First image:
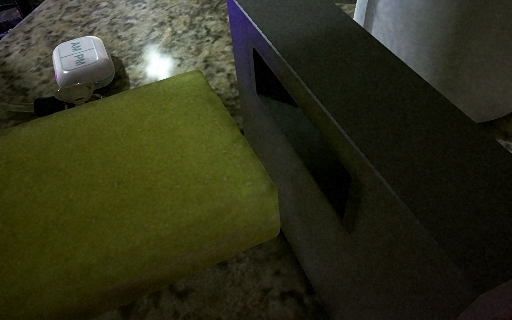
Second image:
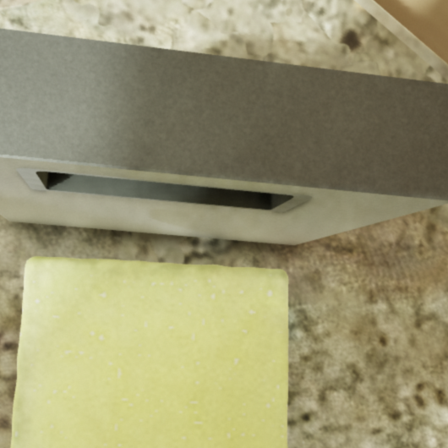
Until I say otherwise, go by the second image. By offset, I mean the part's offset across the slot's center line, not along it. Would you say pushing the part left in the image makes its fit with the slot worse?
Yes

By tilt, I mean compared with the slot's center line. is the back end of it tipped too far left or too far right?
right

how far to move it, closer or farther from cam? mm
farther, 1.8 mm

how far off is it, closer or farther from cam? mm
closer, 1.8 mm
